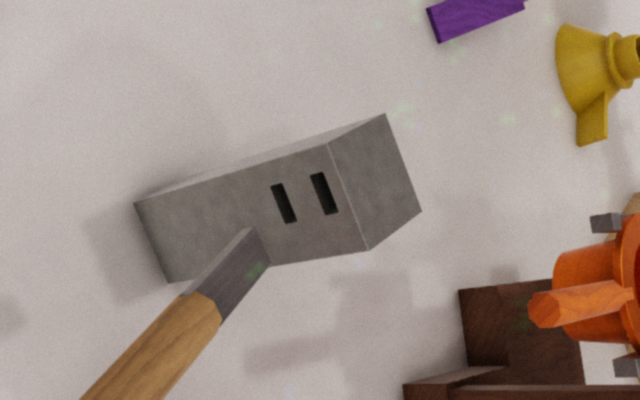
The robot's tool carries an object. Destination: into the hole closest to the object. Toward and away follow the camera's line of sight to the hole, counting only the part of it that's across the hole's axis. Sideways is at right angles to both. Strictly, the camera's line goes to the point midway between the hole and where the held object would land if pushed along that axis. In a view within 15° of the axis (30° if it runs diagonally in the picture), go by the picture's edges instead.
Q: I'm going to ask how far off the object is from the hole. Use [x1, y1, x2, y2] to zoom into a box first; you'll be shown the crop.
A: [150, 70, 480, 400]
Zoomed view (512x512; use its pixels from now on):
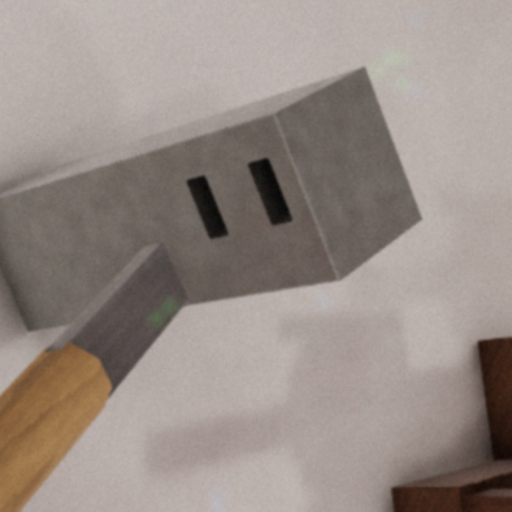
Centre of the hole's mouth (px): (270,192)
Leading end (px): (167,273)
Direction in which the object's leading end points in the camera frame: [0.35, -0.42, 0.84]
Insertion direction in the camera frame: [0.59, -0.36, 0.72]
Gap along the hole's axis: 28.5 mm
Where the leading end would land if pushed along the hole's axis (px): (278,204)
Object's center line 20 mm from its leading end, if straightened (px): (71,332)
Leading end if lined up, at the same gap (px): (157,259)

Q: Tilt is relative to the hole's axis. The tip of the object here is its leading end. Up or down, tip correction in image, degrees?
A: Down 10.5°

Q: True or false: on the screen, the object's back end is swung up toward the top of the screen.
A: False

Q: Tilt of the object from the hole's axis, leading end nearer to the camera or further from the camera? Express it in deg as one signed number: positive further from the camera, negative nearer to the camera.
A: 11.9

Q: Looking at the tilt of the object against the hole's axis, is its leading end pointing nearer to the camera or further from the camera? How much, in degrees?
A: 11.9 degrees further

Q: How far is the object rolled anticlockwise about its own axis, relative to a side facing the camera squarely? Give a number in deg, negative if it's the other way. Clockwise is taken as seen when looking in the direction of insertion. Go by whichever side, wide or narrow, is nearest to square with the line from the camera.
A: -29.8

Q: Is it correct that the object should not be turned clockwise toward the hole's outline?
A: Yes

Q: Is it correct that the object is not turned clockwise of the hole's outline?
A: No
